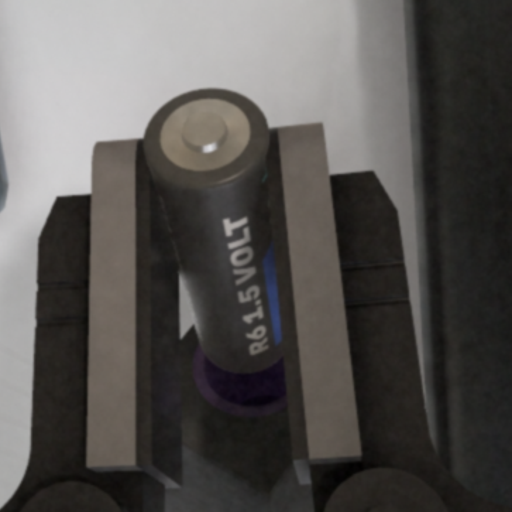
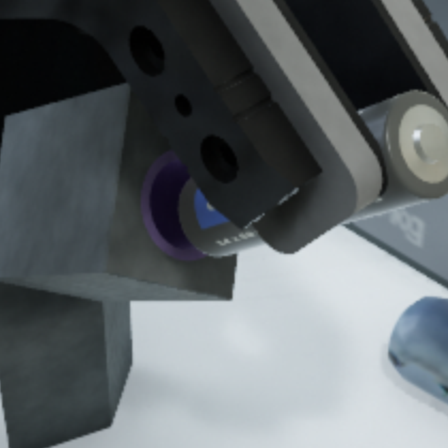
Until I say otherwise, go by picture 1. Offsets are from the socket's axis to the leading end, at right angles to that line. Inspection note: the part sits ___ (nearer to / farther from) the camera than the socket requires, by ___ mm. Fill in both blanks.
Farther from, 2.4 mm
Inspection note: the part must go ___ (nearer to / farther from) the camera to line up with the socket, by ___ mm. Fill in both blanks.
Nearer to, 2.4 mm
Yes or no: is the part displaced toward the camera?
No
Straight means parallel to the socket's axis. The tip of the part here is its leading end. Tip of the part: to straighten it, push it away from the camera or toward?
Toward
